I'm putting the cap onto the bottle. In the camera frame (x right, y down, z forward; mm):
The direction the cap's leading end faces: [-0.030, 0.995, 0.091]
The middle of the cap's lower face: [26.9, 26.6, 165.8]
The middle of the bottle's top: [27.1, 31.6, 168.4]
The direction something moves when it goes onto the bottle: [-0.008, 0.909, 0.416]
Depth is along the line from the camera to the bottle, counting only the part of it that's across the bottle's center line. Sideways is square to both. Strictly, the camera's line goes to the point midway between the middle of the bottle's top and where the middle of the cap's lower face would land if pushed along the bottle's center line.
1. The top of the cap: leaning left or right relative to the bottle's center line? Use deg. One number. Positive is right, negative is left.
-2
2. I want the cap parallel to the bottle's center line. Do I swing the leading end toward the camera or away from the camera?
away
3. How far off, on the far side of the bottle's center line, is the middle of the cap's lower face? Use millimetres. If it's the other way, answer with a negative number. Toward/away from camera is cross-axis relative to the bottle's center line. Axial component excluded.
-0.3
